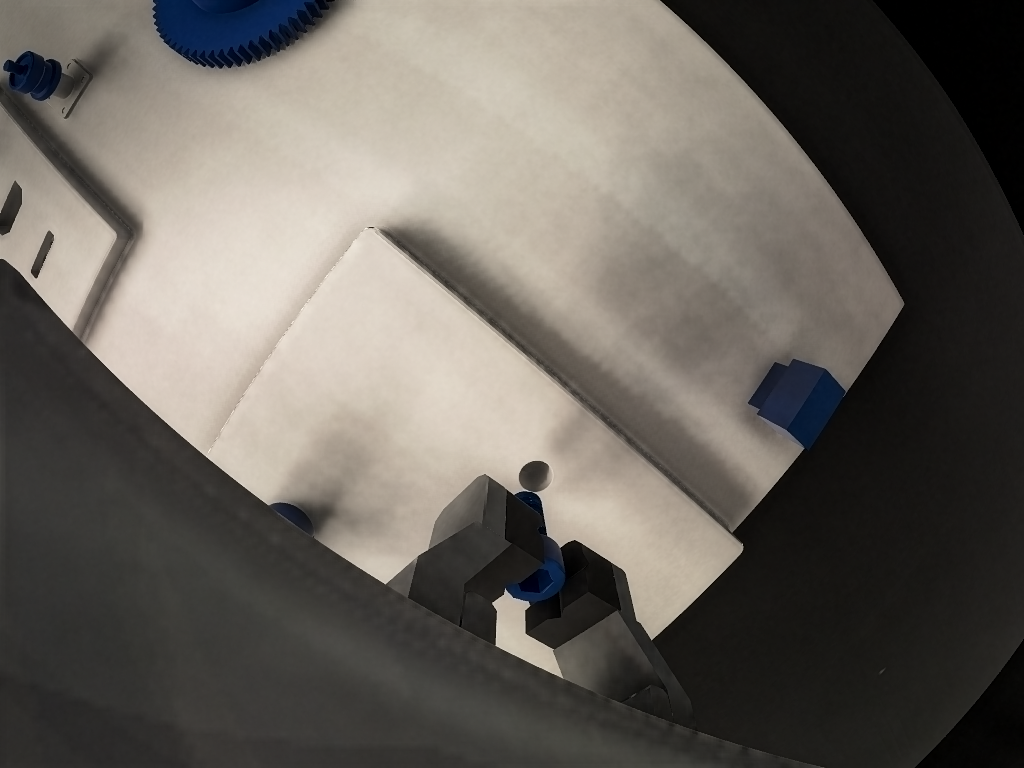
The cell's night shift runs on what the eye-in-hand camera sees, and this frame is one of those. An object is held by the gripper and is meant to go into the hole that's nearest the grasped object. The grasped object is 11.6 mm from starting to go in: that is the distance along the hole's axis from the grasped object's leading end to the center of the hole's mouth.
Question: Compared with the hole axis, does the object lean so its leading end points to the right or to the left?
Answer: Right
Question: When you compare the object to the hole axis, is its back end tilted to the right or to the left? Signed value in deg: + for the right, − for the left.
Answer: -5
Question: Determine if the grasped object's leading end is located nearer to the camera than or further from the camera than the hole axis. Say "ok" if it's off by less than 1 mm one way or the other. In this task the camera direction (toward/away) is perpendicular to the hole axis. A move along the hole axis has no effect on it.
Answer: ok
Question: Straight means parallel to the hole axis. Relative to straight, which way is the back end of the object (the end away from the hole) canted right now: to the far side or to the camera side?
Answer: Far side
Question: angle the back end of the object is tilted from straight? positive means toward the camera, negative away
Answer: -6°
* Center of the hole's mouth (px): (536,476)
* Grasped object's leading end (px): (525,503)
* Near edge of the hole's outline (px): (531,461)
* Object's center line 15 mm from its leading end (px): (529,540)
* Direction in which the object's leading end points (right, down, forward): [-0.04, -0.34, 0.94]
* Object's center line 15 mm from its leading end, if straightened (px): (533,533)
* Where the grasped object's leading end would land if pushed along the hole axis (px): (519,484)
